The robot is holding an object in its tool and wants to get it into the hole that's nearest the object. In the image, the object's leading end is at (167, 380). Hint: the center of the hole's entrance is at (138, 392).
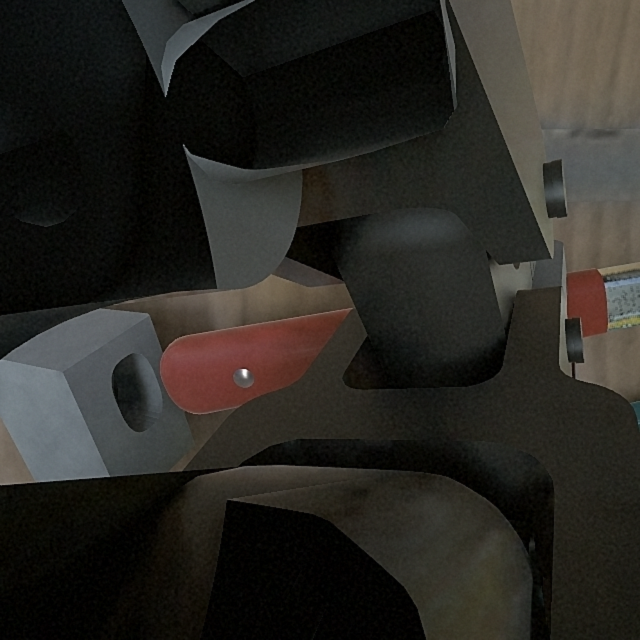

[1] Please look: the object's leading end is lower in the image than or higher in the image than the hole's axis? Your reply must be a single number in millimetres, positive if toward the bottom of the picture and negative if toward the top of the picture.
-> -3.9
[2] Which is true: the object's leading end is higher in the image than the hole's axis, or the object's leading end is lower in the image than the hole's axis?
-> Higher
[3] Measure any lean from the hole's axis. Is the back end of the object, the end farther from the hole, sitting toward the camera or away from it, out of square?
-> Away from it
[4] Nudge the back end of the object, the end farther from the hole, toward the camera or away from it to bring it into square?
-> Toward the camera
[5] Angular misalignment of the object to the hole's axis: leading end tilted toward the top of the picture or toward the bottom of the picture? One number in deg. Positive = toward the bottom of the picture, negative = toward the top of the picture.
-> 19
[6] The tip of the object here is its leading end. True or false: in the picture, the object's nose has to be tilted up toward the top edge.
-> True
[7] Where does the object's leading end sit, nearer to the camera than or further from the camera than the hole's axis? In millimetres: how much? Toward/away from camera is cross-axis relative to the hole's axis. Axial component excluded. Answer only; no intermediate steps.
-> Further, 0.6 mm
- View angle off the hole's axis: 43°
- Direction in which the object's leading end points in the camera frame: [-0.96, 0.18, 0.22]
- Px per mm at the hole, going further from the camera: 3.5
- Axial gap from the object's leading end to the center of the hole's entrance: 6.9 mm
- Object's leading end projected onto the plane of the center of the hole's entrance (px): (144, 375)
